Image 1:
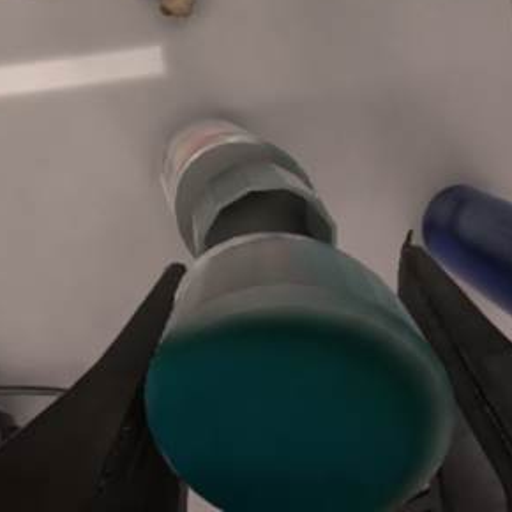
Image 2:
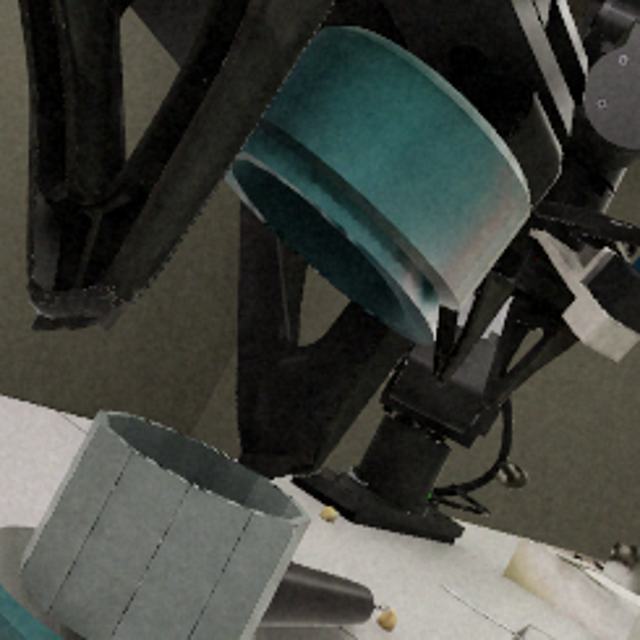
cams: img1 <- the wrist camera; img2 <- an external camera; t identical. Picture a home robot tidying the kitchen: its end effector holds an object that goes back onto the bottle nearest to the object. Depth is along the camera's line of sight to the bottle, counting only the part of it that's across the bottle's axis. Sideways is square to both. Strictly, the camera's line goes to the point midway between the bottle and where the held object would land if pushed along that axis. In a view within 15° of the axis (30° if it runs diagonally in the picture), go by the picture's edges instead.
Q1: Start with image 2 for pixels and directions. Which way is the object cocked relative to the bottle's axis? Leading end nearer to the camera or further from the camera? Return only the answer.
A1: nearer

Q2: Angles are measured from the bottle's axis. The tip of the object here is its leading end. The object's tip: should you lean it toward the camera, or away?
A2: away

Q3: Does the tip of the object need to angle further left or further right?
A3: Further right

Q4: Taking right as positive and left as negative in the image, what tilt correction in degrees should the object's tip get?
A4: 15.3°

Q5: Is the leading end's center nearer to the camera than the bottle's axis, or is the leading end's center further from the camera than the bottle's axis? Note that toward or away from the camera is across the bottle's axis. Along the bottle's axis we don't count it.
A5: further

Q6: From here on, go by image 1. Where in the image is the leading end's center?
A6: (291, 354)

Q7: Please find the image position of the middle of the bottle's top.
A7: (269, 249)

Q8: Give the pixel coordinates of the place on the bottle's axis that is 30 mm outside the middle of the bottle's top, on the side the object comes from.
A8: (308, 319)

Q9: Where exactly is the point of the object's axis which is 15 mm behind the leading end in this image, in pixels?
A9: (288, 406)

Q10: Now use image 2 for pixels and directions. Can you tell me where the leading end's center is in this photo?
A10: (315, 243)

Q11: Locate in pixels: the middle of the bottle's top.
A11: (205, 465)

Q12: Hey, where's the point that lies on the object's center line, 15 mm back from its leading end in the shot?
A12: (385, 168)

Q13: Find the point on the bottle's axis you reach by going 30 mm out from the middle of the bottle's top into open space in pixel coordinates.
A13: (311, 260)

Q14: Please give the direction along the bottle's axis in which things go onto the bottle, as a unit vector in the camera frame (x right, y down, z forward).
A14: [-0.46, 0.89, -0.09]

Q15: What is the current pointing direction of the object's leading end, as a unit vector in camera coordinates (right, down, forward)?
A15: [-0.66, 0.72, -0.20]

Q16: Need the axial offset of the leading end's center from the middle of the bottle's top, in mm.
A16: 32.9

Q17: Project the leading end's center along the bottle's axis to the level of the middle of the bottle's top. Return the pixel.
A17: (205, 456)

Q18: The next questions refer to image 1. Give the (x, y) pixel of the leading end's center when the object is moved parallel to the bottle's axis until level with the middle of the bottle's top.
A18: (254, 269)
